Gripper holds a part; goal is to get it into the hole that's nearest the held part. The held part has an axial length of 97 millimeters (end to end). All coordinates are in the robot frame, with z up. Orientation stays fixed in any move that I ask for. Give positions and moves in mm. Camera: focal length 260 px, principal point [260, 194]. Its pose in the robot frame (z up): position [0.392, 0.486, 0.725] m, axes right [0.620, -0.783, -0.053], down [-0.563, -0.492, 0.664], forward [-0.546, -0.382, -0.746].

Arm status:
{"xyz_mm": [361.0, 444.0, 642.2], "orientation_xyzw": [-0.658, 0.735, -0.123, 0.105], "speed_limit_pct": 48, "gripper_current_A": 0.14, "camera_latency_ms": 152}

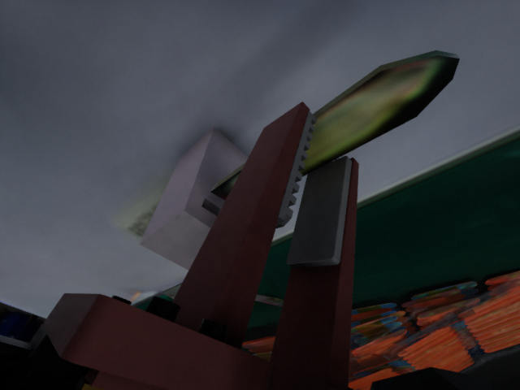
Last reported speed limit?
48%

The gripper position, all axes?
[361.0, 444.0, 642.2]

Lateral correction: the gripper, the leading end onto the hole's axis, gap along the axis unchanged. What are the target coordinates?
[360.5, 441.0, 644.2]
